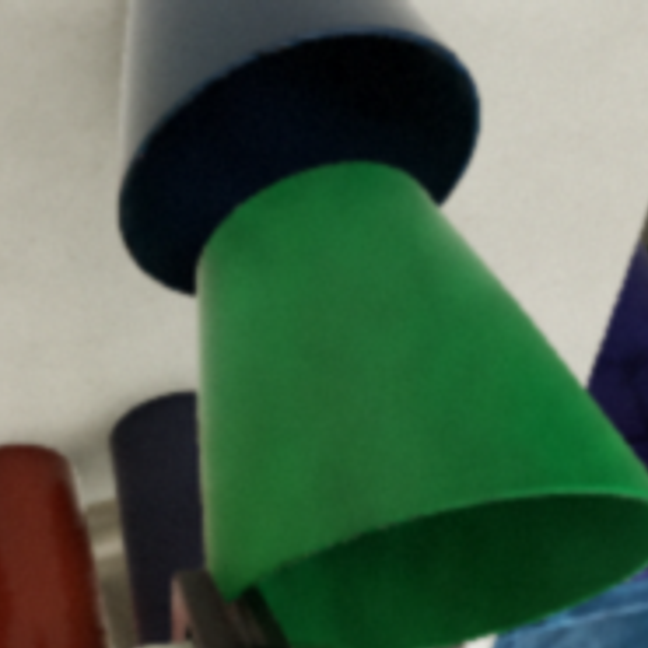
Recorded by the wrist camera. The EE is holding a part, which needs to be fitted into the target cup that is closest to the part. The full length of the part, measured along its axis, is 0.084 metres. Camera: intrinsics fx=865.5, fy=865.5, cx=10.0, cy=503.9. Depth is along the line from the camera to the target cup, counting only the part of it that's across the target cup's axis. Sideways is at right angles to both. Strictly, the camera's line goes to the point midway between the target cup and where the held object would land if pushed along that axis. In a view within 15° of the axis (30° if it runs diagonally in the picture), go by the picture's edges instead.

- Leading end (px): x=308, y=253
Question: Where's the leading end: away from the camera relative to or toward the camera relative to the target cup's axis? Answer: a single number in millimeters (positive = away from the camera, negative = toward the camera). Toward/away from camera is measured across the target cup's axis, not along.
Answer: 4.5
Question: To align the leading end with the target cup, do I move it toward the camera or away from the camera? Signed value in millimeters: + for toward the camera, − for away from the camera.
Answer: 4.5
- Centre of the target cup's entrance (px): x=291, y=189
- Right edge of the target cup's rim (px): x=473, y=116
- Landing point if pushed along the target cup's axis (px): x=293, y=202
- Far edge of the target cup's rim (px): x=320, y=284
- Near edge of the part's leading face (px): x=285, y=176
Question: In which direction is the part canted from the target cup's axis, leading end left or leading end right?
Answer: Left
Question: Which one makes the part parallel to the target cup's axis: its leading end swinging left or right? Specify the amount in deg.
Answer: Right, 2°
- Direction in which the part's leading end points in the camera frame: [-0.10, -0.88, 0.47]
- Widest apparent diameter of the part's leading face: 249 px
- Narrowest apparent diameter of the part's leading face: 145 px
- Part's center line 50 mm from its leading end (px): x=374, y=439
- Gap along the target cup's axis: 15.7 mm
